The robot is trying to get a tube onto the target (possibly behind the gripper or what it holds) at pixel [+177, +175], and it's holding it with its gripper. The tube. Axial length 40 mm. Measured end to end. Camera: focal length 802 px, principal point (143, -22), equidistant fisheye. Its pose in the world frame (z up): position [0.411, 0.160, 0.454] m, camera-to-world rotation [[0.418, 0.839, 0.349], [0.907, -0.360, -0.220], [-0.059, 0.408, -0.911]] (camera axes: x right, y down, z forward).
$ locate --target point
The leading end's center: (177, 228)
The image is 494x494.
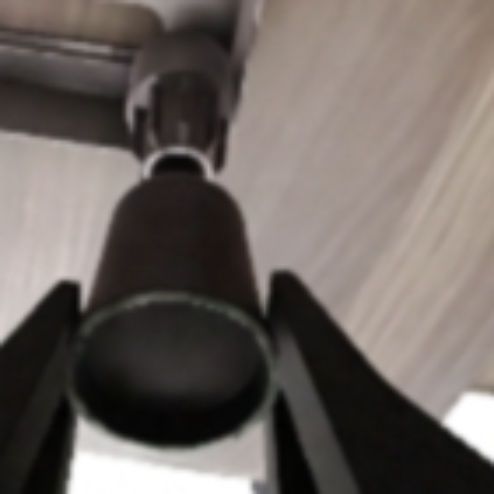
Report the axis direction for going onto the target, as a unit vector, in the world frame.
[0.00, 0.00, -1.00]

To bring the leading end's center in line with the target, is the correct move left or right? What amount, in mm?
left, 0.4 mm

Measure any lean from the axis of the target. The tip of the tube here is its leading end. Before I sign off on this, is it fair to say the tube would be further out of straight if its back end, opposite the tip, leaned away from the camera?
No

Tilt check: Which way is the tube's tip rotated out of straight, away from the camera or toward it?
The tip is rotated 13° away from the camera.

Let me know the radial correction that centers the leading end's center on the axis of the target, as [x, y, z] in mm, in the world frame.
[7.0, -3.7, 0.0]

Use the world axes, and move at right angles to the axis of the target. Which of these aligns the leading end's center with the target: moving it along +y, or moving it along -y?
-y

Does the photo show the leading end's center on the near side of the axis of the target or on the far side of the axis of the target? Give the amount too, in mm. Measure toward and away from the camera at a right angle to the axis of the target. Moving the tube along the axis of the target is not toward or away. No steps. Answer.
near side, 7.9 mm

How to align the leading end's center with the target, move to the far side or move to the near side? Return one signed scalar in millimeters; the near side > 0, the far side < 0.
-7.9

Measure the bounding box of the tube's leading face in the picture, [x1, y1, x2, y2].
[111, 169, 244, 283]

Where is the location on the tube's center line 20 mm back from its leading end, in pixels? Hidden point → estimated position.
(174, 294)

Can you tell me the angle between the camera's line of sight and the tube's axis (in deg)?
29°

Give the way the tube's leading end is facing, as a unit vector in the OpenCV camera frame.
[0.06, -0.20, 0.98]

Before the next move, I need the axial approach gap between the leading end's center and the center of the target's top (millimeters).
24.9 mm

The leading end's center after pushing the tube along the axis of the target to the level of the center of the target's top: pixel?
(180, 143)
